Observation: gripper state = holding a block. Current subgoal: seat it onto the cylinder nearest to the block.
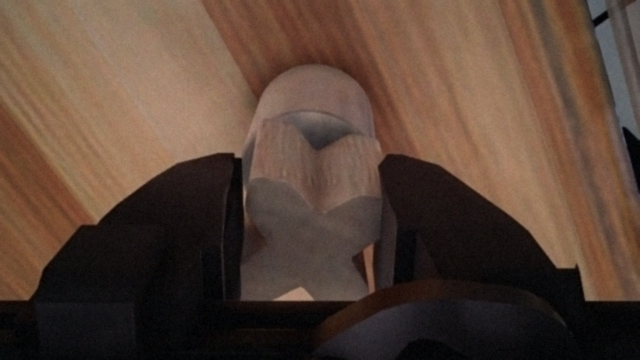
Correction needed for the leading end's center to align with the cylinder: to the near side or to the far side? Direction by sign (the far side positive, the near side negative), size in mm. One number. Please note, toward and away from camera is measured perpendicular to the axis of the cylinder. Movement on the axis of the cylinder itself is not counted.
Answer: 0
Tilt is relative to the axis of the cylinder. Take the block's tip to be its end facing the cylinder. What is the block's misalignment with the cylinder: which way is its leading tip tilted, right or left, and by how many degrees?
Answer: Left, 3 degrees
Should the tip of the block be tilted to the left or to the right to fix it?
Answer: The tip should be tilted to the right.
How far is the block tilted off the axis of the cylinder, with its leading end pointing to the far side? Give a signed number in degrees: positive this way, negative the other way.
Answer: 1
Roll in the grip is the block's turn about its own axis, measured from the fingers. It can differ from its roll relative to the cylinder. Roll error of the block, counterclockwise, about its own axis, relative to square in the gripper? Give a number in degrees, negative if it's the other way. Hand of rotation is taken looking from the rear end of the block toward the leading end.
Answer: -10
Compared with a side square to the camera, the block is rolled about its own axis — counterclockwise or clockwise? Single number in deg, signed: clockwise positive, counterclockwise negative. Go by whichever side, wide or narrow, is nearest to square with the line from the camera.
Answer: 12
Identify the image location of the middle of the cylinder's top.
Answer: [308, 174]
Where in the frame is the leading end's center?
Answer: [308, 183]
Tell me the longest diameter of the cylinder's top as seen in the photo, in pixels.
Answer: 139
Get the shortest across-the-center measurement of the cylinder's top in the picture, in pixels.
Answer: 122
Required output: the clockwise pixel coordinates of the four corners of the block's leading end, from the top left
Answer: [260, 115], [381, 138], [352, 243], [241, 225]
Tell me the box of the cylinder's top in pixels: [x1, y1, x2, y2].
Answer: [239, 109, 378, 232]
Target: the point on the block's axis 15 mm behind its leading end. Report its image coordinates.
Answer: [309, 222]
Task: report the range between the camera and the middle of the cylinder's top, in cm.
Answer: 12.4 cm
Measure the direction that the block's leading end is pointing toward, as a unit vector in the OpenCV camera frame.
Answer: [-0.02, -0.47, 0.88]
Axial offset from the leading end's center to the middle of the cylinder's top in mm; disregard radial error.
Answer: 3 mm
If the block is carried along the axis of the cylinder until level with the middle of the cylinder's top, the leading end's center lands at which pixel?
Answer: [309, 175]
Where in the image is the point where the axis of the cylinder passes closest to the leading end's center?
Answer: [307, 182]
